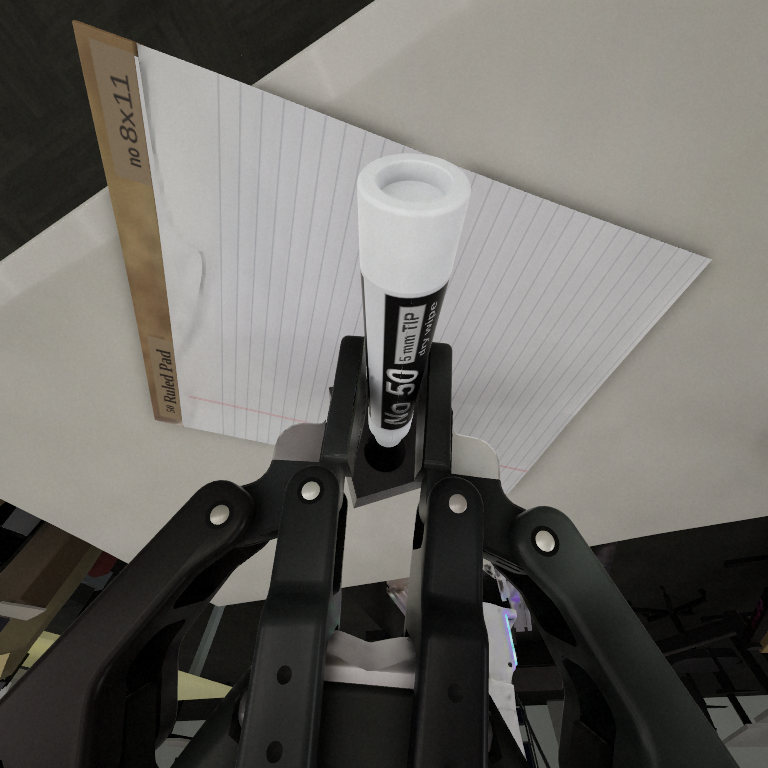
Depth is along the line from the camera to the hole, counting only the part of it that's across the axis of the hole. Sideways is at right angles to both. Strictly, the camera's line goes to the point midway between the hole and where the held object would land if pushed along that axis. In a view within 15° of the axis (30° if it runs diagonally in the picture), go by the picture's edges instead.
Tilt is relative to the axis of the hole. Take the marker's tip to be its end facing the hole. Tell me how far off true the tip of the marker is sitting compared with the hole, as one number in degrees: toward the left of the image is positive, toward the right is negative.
-6.3°
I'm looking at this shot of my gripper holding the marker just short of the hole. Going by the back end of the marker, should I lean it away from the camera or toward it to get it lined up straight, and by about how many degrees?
Toward the camera, 2.0°
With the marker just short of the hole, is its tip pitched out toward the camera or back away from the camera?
Out toward the camera
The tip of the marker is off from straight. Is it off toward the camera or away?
toward
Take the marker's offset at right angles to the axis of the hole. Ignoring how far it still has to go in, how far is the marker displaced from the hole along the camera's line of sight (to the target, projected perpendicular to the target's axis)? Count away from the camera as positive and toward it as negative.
+4.5 mm
